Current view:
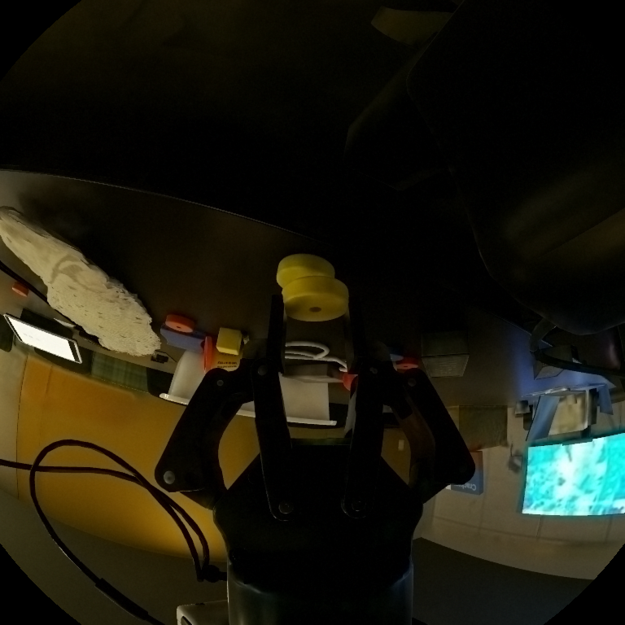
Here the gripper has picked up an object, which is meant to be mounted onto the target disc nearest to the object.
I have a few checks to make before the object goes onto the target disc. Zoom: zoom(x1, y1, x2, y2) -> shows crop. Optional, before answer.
zoom(250, 180, 400, 330)
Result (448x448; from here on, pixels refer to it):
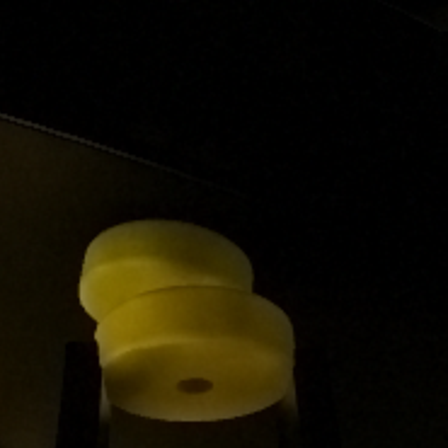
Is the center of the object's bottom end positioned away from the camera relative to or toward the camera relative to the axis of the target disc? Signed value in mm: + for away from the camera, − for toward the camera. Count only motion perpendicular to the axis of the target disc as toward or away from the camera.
-15.9
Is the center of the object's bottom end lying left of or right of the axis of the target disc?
Right
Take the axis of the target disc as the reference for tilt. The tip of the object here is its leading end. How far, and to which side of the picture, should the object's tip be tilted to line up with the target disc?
6.8° to the right
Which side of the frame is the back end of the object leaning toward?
Right
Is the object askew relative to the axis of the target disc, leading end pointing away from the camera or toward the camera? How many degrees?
Away, 1.3°
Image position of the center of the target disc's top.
x=163, y=309
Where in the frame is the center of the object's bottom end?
x=194, y=332
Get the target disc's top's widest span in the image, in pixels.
172 px
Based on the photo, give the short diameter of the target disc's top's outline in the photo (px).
82 px
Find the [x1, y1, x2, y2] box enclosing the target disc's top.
[78, 263, 249, 347]
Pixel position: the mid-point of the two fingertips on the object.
x=193, y=367
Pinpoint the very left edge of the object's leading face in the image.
x=95, y=330
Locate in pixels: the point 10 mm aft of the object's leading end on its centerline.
x=195, y=382
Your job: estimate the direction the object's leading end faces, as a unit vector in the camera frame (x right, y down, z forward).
[-0.02, -0.92, 0.40]
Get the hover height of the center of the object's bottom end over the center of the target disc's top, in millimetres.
12.6 mm
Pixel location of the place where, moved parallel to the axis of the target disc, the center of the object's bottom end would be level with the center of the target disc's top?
x=200, y=274
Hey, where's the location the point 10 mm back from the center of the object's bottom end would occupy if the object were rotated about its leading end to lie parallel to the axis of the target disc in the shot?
x=188, y=382
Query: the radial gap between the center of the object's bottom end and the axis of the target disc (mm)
17.2 mm
